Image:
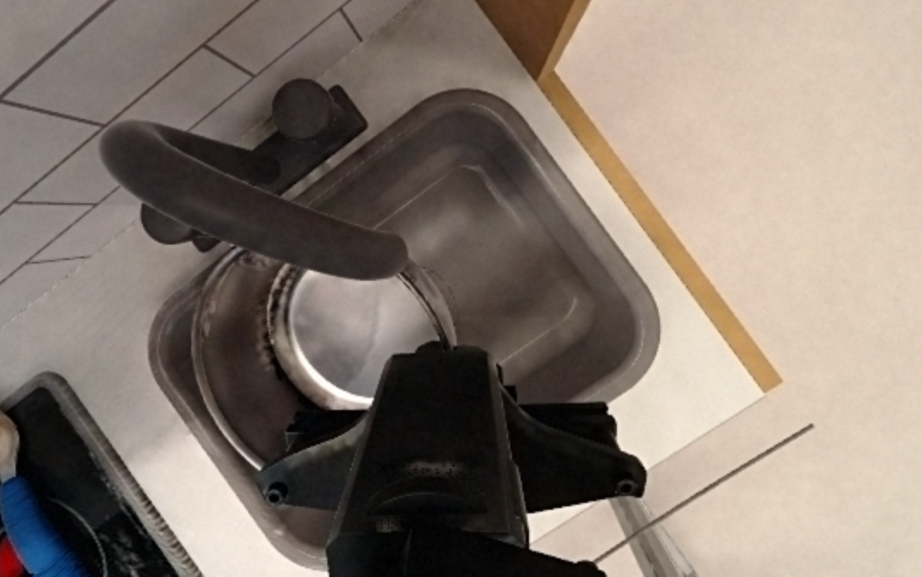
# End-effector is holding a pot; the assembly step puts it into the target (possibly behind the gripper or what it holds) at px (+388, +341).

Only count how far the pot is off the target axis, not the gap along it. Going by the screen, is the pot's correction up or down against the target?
The correction is down on the screen.
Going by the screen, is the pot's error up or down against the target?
The error is up on the screen.
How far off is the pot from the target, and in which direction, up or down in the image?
9.8 mm up
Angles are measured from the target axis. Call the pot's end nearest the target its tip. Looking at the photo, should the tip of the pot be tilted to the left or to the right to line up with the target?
To the left.
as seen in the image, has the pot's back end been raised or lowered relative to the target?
it's been lowered.
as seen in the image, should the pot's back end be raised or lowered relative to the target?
it should be raised.
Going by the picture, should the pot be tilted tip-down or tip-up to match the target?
tip-down
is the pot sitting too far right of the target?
no
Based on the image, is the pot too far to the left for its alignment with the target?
Yes
